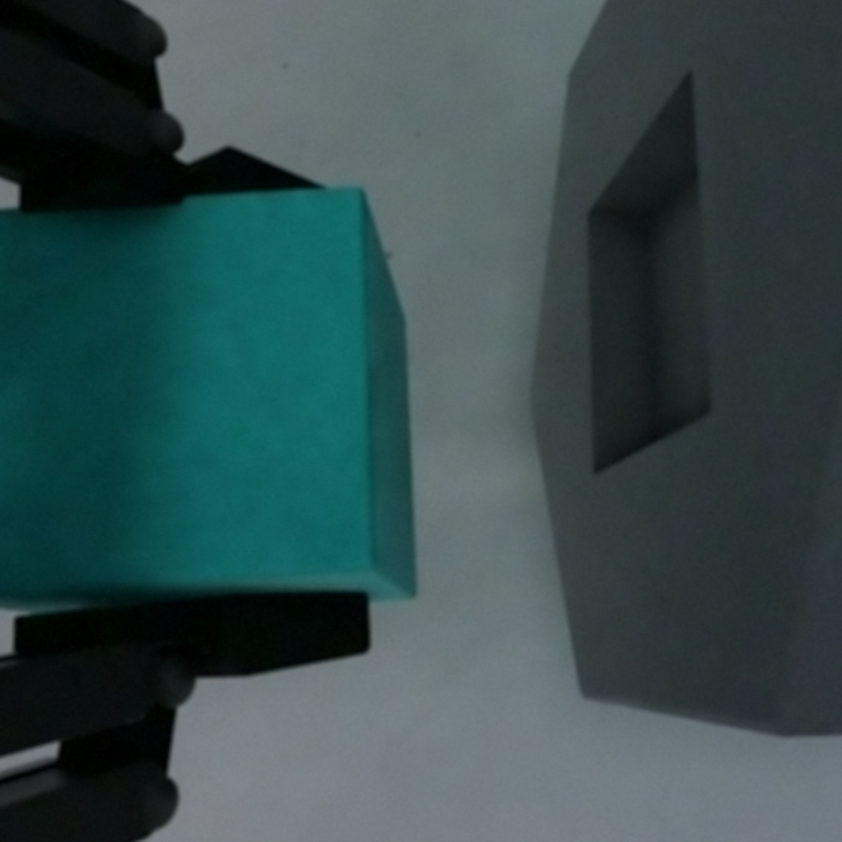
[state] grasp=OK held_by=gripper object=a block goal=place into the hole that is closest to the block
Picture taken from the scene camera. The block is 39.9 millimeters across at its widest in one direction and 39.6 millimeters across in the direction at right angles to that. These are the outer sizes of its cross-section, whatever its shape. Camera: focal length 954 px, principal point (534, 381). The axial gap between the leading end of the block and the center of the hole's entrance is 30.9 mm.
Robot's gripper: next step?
Tilt the block's back end 8° toward the top of the picture and 11° nearer to the camera, pivoting on its leading end. Turn it 2° clockwise, as seen from its back end. Move the block 17.1 mm toward the top of the picture and 4.8 mm further from the camera. Then guide it straight in.
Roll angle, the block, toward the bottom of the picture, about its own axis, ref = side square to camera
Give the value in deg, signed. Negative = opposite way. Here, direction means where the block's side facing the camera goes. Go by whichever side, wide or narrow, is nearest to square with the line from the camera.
-15
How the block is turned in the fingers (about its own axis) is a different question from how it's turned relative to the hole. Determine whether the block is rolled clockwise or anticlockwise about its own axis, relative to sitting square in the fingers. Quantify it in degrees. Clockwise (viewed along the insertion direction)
5° anticlockwise
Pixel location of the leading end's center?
(394, 415)
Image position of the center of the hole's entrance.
(637, 293)
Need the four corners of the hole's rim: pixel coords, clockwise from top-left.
(692, 65), (711, 412), (593, 476), (587, 213)
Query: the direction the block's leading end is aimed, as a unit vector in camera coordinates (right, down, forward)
[1.00, -0.07, 0.04]
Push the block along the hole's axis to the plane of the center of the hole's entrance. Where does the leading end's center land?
(640, 427)
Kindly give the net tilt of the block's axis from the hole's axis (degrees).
14
